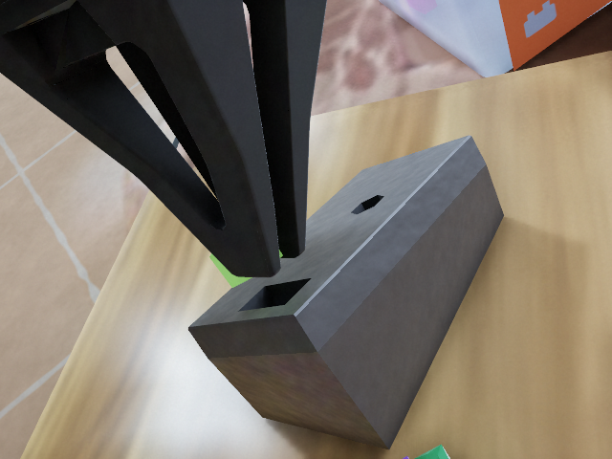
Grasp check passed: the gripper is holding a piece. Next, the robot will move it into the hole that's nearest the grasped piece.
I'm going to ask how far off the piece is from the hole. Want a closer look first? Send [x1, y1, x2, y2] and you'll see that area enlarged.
[200, 200, 340, 340]
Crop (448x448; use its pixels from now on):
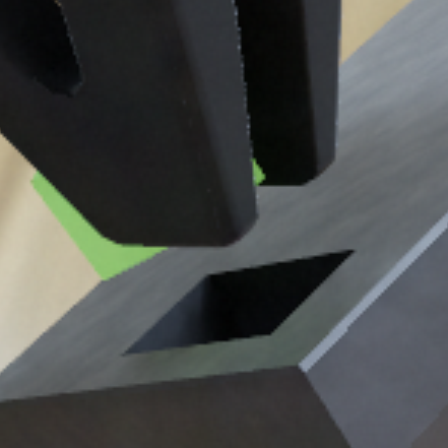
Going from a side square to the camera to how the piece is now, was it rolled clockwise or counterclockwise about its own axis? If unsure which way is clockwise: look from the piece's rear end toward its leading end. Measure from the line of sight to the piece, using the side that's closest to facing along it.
counterclockwise
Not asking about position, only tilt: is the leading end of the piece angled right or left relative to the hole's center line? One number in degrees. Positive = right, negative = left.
4.0
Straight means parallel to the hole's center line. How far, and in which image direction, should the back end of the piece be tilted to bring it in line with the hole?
4.0° to the right
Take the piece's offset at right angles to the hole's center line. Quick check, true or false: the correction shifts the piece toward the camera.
True
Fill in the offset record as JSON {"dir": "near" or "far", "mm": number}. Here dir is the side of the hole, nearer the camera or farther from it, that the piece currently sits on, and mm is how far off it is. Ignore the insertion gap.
{"dir": "far", "mm": 2.0}
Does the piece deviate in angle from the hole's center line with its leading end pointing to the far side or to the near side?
near side
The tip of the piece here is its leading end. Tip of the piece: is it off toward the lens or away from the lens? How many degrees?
Toward the lens, 9.0°
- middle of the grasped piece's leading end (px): (186, 227)
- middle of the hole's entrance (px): (236, 303)
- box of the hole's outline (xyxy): [121, 248, 357, 355]
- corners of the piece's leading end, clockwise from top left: (103, 280), (168, 226), (272, 171), (205, 228)
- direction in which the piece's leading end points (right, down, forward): [0.58, 0.81, 0.10]
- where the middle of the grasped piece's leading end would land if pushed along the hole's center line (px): (230, 297)
